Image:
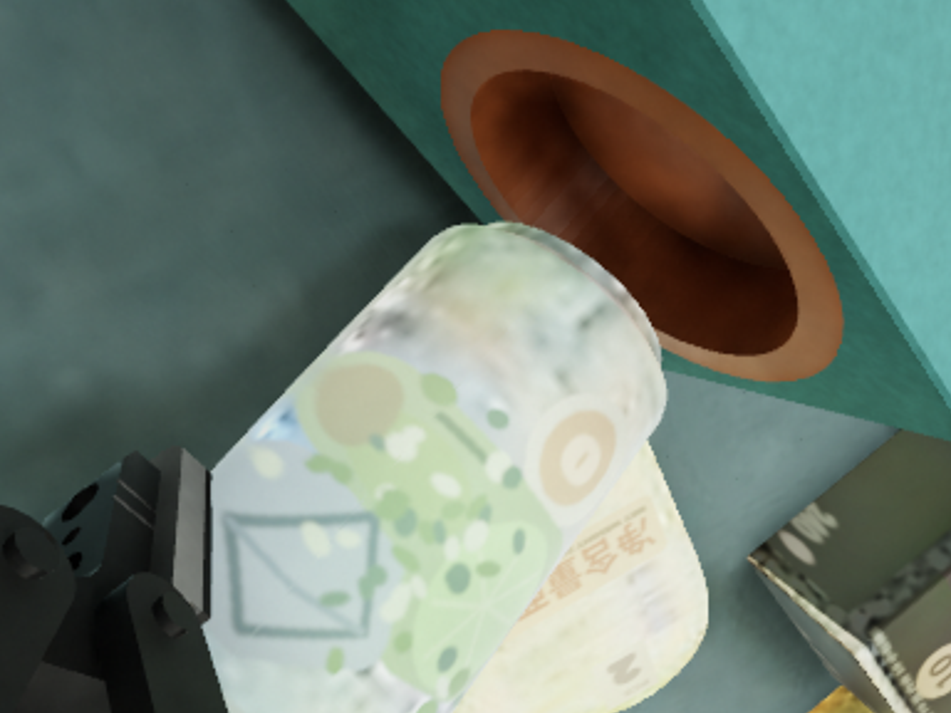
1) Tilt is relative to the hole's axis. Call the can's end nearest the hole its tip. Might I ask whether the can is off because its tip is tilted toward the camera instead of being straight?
No

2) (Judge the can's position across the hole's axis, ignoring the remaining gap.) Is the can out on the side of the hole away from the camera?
Yes

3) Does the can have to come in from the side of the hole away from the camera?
Yes

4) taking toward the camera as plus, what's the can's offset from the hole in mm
-33.1 mm
